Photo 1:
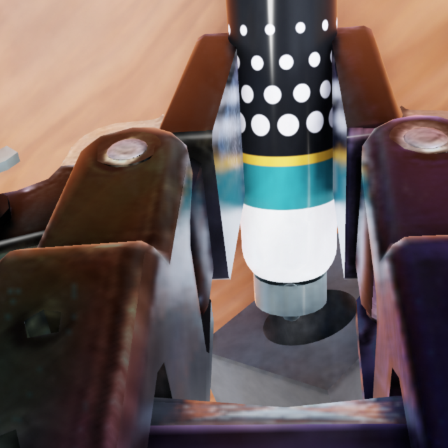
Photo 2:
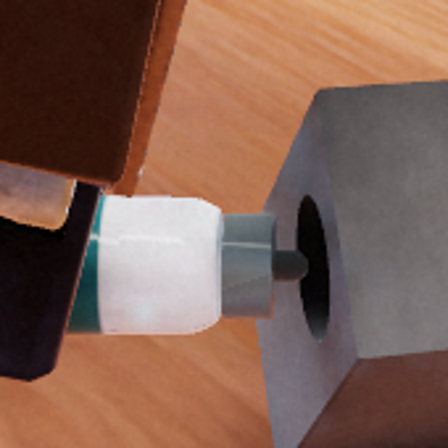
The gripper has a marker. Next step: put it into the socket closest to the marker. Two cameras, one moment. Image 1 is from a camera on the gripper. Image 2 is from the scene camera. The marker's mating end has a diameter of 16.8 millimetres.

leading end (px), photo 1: [291, 320]
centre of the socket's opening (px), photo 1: [309, 316]
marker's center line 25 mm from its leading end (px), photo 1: [287, 189]
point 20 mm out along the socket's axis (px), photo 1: [277, 221]
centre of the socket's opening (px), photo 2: [312, 267]
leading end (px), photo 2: [308, 266]
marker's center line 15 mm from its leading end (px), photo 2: [184, 265]
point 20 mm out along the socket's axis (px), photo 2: [150, 283]
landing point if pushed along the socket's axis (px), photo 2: [319, 265]
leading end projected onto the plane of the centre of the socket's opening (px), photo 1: [293, 326]
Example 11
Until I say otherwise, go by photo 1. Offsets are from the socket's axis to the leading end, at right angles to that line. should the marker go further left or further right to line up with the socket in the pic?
further right
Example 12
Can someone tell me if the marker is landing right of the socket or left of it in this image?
It's landing left of it.
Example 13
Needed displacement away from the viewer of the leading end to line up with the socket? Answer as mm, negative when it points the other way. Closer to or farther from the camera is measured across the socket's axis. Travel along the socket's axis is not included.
1.6
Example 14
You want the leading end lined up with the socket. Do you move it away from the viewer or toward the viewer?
away
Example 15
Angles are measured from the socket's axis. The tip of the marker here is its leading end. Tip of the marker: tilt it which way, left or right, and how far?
15° to the right
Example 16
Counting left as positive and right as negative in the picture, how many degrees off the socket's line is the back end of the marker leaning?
-15°
